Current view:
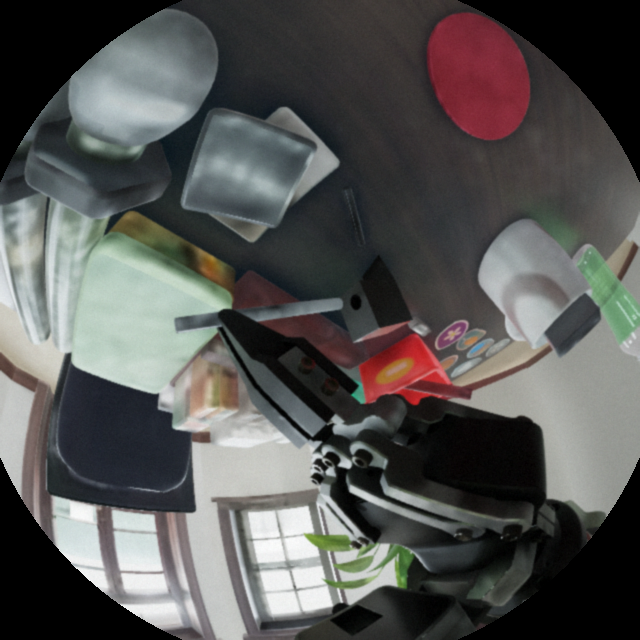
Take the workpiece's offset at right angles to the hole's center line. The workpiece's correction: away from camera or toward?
Toward the camera.

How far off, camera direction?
3.9 mm too far from the camera.
